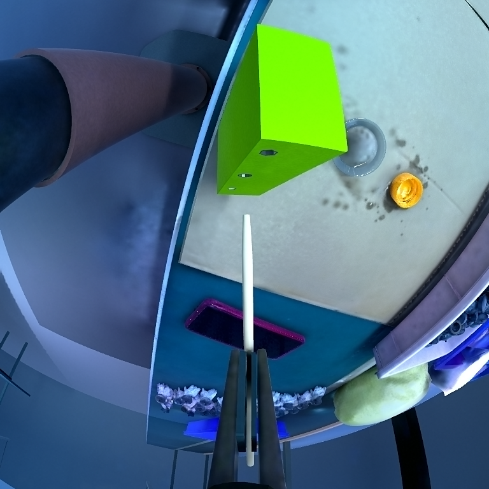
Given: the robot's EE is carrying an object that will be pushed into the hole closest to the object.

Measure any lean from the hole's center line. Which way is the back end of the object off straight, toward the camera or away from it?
Toward the camera, by 4°.

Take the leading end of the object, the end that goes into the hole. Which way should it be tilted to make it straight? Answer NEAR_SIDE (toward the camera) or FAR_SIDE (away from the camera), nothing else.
NEAR_SIDE

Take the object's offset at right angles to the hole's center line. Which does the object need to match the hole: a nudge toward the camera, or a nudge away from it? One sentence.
It needs a nudge toward the camera.
